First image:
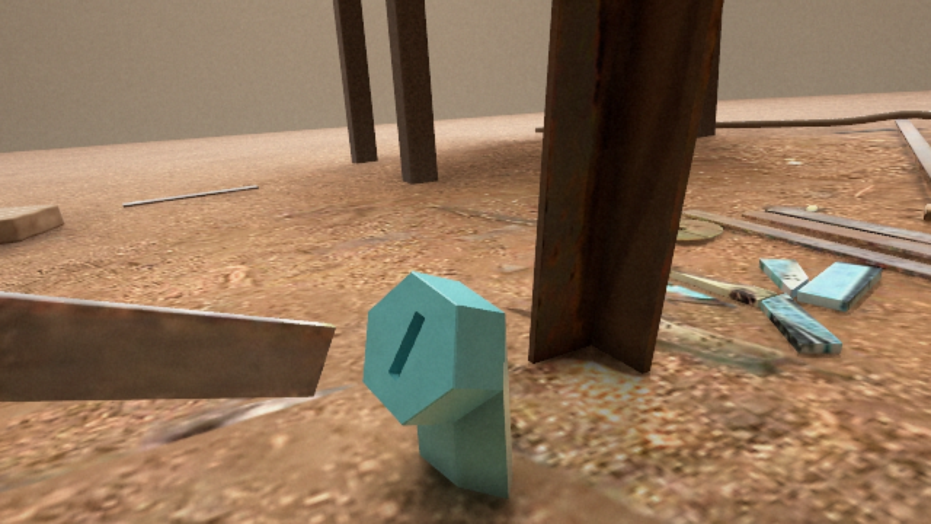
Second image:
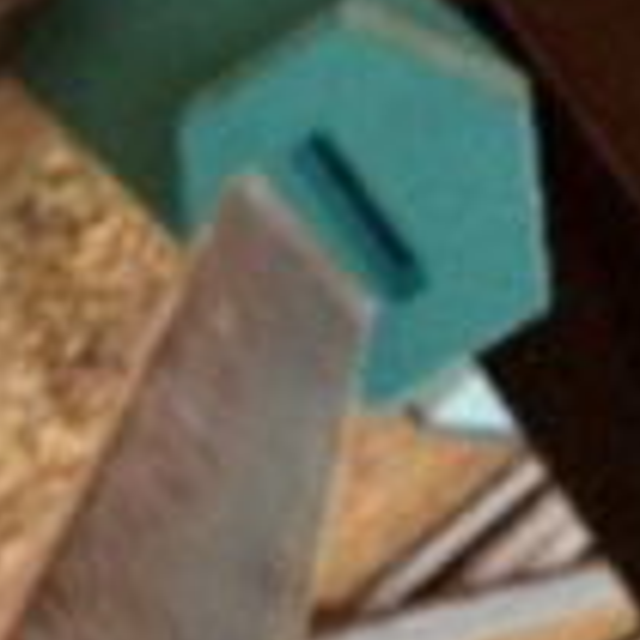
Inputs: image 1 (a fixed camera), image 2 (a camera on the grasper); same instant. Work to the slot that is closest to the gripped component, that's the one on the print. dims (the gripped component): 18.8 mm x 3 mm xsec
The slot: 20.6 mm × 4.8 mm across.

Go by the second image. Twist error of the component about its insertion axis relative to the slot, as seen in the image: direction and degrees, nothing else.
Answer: counterclockwise 7°
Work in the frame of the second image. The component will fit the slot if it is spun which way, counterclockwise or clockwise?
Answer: clockwise
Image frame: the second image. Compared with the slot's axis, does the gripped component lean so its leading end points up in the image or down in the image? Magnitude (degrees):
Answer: down, 1°
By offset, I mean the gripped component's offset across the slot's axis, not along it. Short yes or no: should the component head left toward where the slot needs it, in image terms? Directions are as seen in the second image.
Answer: No
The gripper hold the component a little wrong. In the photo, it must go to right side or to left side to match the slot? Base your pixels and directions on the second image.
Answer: Right side
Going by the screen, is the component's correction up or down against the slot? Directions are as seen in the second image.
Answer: The correction is down on the screen.
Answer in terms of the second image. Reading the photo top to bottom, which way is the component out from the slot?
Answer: Toward the top
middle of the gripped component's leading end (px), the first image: [322, 360]
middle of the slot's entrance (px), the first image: [406, 346]
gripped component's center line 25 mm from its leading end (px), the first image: [224, 356]
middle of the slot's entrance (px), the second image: [358, 217]
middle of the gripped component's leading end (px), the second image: [302, 241]
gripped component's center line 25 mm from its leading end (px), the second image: [283, 295]
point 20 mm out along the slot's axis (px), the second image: [350, 257]
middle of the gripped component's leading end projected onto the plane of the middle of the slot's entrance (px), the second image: [317, 188]
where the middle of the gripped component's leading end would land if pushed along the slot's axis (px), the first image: [402, 364]
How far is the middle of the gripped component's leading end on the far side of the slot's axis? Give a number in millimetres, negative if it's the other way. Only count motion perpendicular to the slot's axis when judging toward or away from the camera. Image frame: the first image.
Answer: 0.7
